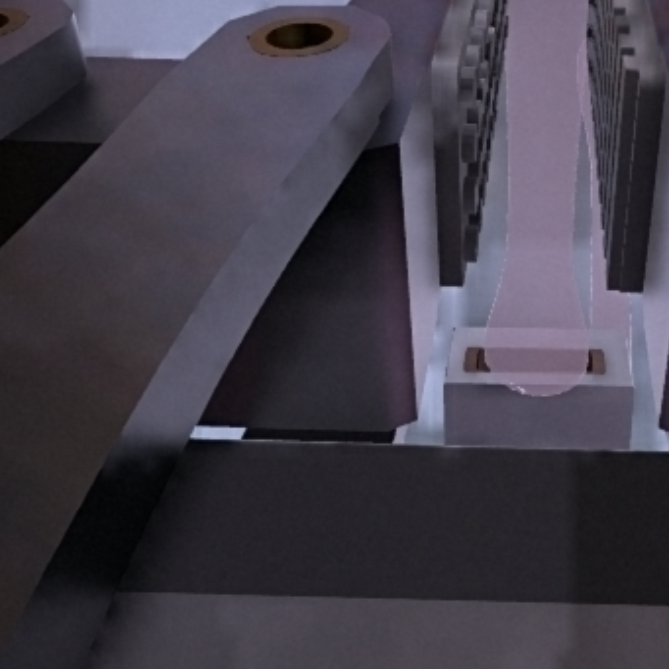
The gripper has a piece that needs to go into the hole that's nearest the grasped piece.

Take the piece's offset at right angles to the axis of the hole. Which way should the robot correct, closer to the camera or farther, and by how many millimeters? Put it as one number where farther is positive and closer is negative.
+12.4 mm
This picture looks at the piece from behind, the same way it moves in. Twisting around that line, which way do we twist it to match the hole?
Counterclockwise.
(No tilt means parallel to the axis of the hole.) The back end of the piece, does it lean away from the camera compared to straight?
No
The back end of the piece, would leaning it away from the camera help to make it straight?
Yes
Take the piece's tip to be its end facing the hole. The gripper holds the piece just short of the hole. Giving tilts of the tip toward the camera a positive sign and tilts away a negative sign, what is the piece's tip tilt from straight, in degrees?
-18.0°
